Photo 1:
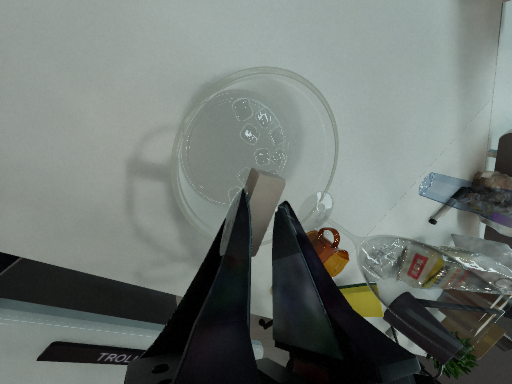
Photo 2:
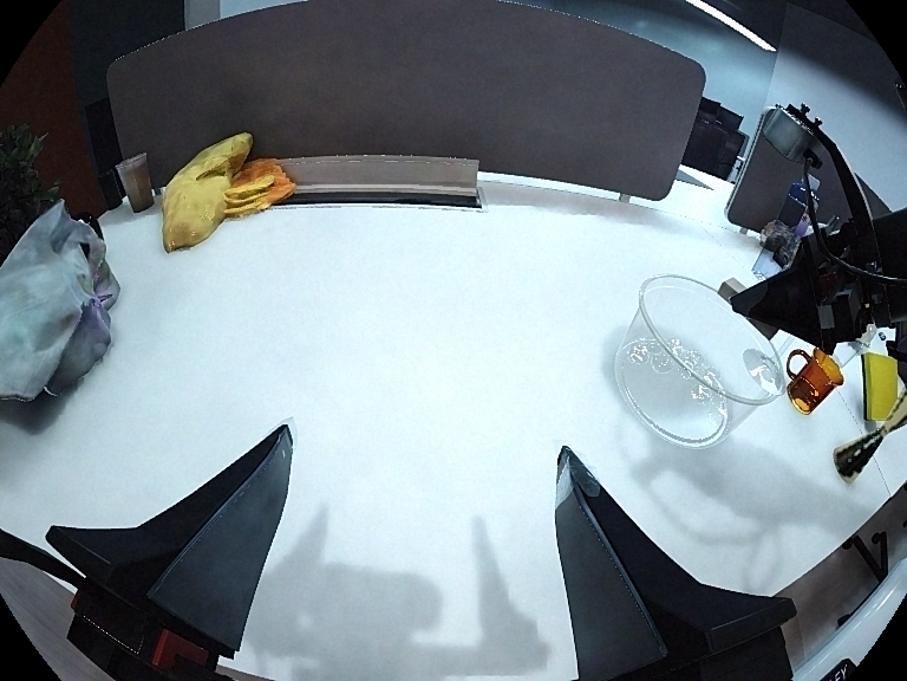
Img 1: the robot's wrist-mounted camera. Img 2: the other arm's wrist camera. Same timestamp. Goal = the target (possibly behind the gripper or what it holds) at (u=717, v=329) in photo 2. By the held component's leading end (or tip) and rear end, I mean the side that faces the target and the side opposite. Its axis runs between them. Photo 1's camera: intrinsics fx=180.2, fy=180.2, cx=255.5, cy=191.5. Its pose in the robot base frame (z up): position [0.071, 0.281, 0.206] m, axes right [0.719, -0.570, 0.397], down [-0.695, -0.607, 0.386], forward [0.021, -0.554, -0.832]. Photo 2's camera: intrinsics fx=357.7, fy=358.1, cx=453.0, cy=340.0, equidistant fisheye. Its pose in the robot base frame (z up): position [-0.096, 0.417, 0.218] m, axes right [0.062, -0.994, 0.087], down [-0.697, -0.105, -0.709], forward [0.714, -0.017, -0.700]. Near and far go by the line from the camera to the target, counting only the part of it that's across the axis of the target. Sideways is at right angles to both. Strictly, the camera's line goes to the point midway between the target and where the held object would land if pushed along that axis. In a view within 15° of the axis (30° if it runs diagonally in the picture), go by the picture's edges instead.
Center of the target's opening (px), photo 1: [269, 174]
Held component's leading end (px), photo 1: [251, 210]
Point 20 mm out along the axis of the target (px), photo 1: [281, 182]
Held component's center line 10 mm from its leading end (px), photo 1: [256, 219]
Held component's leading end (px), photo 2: [747, 312]
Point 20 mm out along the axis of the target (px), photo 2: [729, 310]
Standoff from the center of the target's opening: 41 mm
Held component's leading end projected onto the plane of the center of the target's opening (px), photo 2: [719, 353]
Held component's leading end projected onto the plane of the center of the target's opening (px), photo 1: [232, 186]

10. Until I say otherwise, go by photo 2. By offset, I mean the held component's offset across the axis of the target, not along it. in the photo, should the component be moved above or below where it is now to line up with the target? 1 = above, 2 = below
1

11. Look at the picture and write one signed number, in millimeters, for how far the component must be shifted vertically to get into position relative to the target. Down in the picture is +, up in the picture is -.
-13 mm

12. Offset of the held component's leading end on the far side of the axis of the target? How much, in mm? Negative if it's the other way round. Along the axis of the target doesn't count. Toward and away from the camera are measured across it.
-31

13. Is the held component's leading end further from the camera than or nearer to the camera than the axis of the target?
Nearer

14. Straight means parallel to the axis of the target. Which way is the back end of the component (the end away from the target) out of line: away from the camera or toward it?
Toward it

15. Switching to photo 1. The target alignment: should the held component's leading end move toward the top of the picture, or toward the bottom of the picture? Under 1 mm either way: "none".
Up

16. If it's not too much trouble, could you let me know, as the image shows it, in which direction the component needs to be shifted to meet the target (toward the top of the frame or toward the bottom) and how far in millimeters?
Toward the top of the frame, 28 mm
